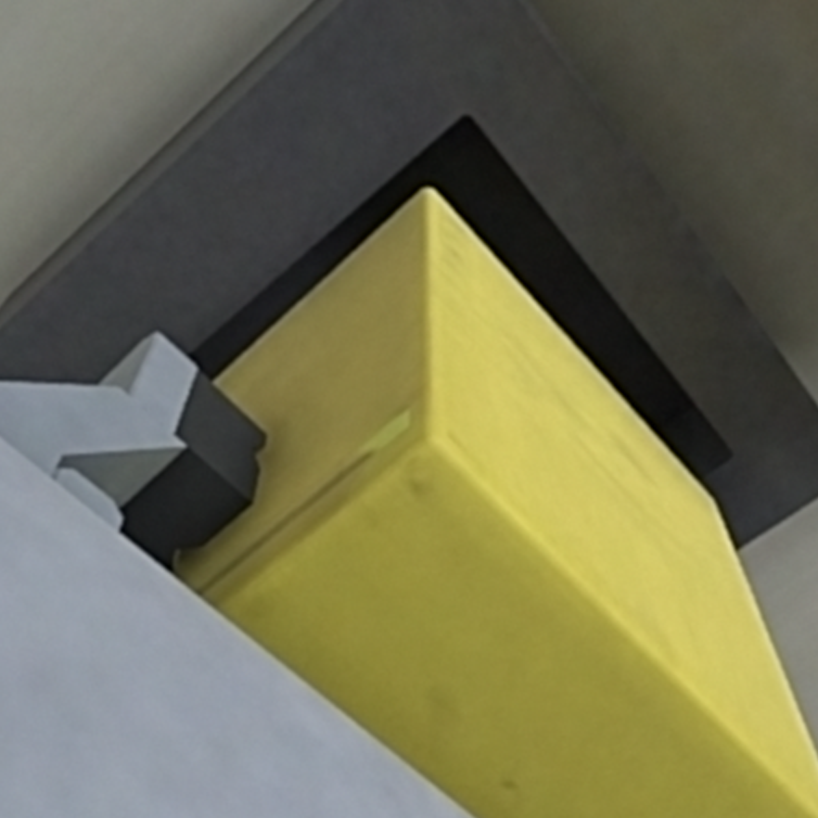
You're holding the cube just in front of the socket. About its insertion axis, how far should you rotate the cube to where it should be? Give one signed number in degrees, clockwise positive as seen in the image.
+3°
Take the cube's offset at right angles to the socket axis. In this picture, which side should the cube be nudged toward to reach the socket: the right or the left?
It should be nudged toward the right.
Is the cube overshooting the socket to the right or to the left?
left
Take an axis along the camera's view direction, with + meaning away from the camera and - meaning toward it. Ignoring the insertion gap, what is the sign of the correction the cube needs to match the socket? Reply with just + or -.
-
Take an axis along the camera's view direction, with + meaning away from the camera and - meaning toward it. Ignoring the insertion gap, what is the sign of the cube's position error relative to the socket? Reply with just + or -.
+
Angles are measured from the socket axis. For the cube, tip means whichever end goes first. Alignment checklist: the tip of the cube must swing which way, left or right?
left
